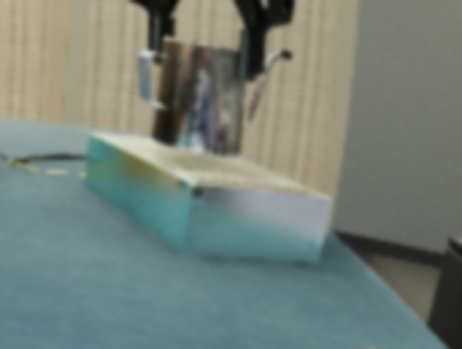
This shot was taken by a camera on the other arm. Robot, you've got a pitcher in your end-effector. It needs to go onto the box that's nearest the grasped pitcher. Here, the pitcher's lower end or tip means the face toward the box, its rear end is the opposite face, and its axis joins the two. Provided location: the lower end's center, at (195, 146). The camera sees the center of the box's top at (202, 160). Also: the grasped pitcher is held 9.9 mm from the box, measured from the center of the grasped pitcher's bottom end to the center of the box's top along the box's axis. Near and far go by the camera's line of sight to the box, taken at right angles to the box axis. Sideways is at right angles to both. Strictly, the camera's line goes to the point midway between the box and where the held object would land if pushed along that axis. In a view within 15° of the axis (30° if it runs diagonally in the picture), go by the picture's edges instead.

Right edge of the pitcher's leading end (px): (239, 155)
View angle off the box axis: 82°
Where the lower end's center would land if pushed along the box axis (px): (194, 159)
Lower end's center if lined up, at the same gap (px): (203, 147)
